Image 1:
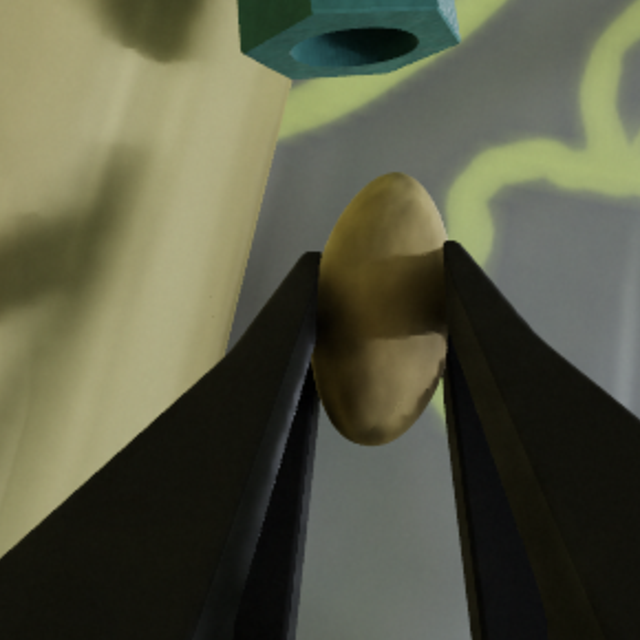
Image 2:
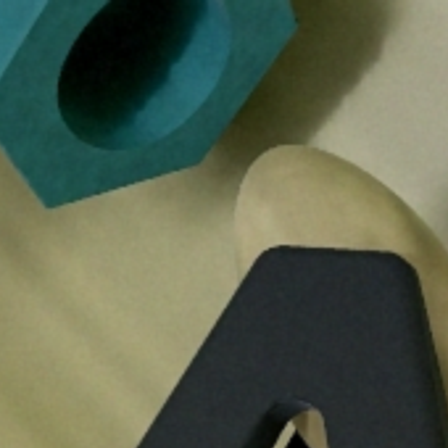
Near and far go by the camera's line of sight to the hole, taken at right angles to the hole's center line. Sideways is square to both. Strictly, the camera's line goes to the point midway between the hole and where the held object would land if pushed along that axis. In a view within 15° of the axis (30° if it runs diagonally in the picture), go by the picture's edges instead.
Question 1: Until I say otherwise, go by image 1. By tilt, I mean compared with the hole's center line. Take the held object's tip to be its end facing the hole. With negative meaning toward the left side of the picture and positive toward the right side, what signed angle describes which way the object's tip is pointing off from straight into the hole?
+14°
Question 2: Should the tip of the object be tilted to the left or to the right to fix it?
The tip should be tilted to the left.
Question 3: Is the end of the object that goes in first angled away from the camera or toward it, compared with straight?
away
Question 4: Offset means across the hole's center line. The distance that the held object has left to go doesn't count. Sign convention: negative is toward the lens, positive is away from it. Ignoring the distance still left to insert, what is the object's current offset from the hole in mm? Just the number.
4.9
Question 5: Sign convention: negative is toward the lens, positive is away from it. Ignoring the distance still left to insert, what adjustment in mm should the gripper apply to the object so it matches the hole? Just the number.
-4.9
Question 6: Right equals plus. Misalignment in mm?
4.8 mm
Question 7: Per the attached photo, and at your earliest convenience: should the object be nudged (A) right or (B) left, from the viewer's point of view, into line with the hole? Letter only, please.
B
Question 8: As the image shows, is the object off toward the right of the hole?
Yes
